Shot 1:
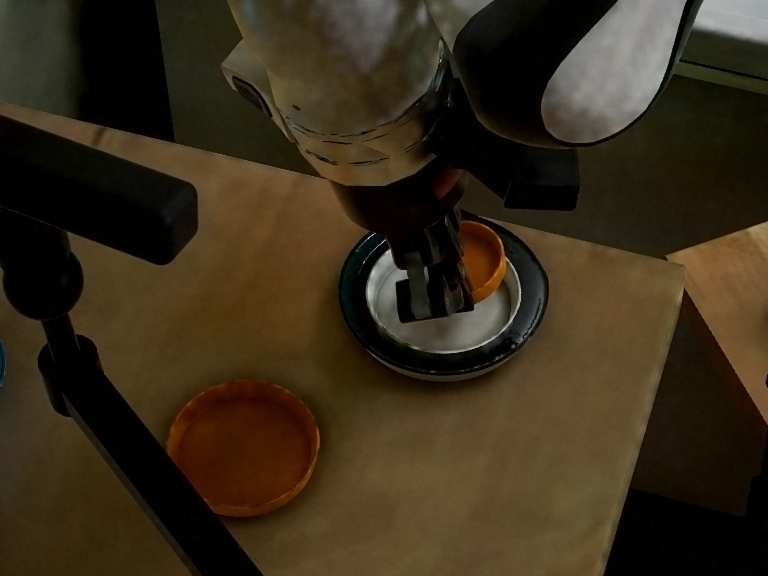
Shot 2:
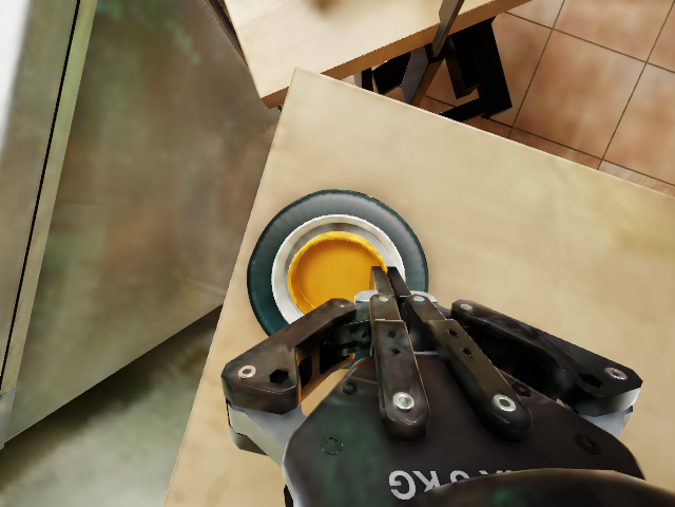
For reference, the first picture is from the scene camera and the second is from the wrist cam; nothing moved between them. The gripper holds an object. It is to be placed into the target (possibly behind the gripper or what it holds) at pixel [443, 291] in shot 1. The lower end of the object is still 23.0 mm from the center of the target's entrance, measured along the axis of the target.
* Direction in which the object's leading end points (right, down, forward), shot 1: [0.23, 0.61, 0.76]
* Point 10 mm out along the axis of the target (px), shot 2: (336, 285)
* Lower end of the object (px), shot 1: (458, 271)
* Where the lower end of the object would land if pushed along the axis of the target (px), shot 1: (458, 294)
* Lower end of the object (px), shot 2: (339, 276)

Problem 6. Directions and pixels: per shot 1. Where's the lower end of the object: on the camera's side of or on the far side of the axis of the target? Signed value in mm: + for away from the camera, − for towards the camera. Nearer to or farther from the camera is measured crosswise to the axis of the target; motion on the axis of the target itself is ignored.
-2.0
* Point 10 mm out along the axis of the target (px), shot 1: (443, 281)
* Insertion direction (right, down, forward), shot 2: [0.05, -0.12, 0.99]

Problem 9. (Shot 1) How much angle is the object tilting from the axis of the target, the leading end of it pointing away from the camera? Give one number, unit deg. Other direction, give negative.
-1

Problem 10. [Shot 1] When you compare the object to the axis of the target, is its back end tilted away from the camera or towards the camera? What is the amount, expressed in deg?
Away, 1°
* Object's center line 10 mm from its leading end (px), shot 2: (337, 283)
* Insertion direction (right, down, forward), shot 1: [0.02, 0.60, 0.80]
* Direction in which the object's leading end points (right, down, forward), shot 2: [0.08, -0.33, 0.94]
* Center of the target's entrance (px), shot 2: (337, 282)
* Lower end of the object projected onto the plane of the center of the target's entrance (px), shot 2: (340, 269)

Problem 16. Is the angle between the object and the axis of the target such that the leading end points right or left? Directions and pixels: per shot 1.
Right

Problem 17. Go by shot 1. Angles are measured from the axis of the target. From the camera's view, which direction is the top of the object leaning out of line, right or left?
Left

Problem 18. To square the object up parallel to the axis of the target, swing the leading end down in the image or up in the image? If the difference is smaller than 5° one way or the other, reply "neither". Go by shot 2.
Down

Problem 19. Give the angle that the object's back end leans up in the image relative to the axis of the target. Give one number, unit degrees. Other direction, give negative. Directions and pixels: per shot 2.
-12
